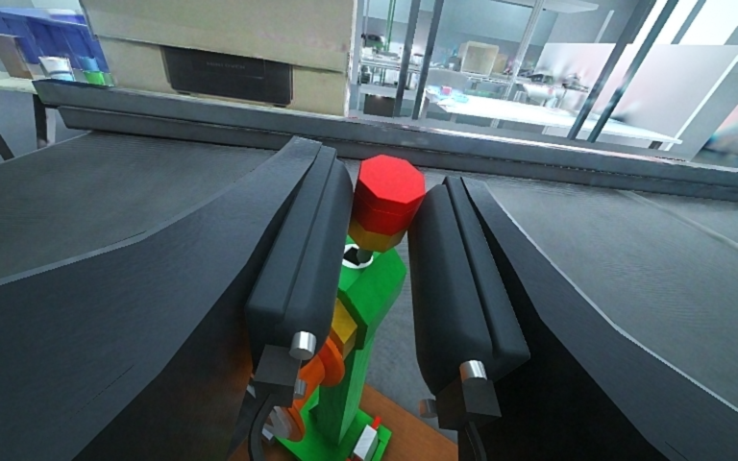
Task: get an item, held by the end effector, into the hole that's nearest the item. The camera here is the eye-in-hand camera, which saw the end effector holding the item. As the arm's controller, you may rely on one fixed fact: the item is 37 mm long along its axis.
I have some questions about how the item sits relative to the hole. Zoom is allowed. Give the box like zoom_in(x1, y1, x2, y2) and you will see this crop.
zoom_in(260, 150, 430, 320)
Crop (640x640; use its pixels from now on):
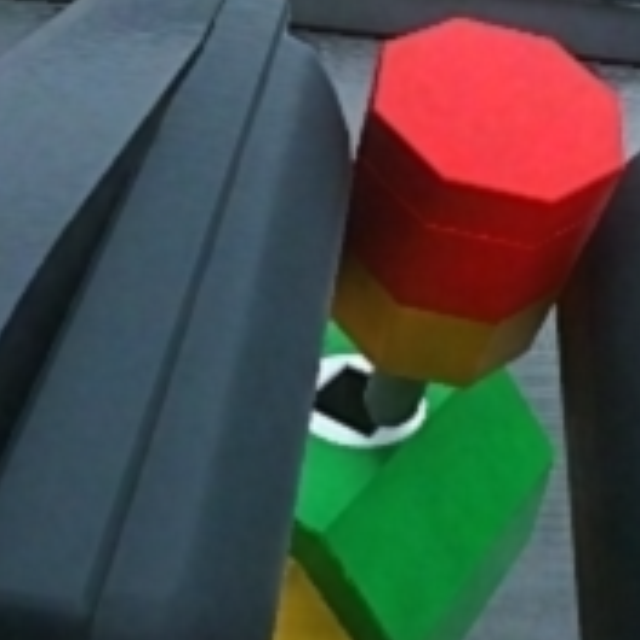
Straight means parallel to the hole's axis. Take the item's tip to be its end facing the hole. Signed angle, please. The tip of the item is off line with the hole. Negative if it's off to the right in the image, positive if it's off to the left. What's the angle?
6.0°
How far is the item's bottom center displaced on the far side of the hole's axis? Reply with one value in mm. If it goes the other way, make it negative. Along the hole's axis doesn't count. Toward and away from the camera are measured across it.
-3.3
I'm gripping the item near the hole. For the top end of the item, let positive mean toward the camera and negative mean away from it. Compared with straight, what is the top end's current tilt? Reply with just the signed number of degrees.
16.0
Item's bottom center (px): (387,412)
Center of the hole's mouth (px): (357,398)
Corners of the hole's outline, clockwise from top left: (307,401), (347,366), (406,395), (368,432)
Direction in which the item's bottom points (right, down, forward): [-0.21, 0.61, 0.76]
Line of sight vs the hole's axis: 49.8°
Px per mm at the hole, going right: 10.7
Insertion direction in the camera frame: [-0.13, 0.81, 0.57]
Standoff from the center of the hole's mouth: 1.6 mm
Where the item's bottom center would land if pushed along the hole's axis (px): (385,425)
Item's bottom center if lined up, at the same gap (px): (359,385)
